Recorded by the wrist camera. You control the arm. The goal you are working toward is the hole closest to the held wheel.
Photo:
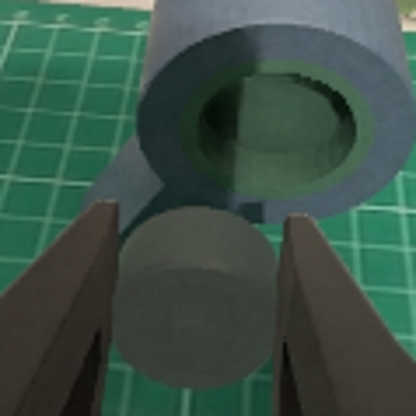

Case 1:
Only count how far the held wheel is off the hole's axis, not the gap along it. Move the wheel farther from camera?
No
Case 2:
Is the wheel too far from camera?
Yes
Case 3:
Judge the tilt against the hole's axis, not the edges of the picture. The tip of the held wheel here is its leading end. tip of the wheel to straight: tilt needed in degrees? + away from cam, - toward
-11.4°
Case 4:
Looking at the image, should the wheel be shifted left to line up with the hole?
No
